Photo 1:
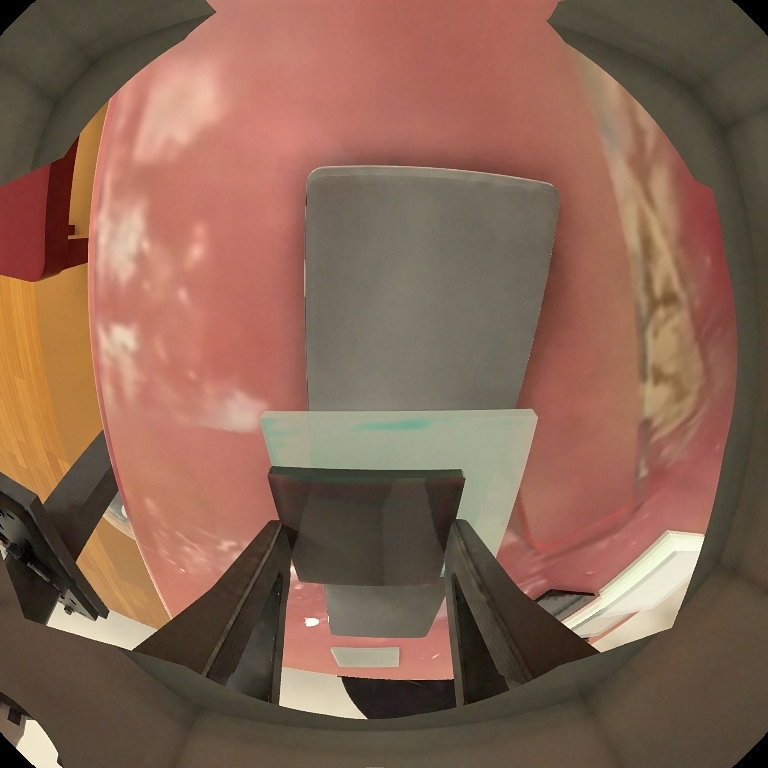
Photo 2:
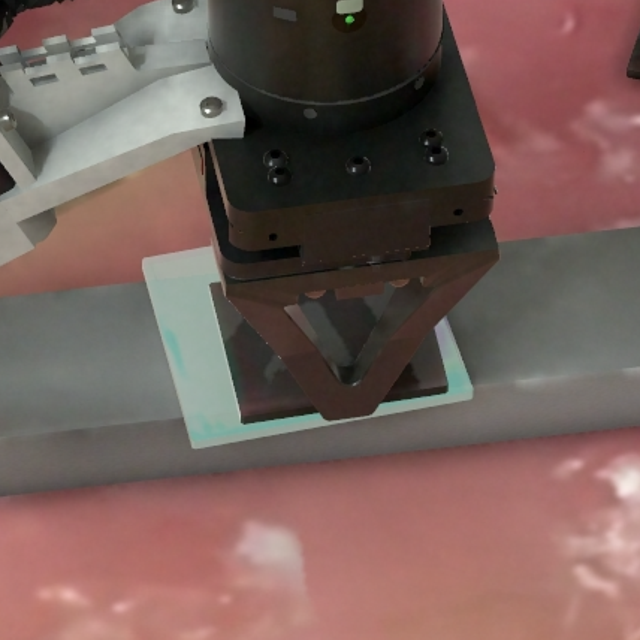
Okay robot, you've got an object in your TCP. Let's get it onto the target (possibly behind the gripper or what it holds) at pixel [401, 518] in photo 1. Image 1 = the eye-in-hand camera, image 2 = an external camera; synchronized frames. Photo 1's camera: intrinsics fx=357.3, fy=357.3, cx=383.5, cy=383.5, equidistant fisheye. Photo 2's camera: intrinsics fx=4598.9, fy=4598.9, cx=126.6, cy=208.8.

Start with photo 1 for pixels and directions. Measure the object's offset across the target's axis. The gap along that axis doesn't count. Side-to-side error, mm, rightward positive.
-10 mm

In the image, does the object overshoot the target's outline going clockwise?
Yes.

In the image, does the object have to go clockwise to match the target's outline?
No.

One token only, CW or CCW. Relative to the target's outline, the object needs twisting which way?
CCW

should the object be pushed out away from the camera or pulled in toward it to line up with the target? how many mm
pulled in toward the camera, 5 mm

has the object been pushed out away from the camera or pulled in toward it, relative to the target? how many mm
pushed out away from the camera, 5 mm
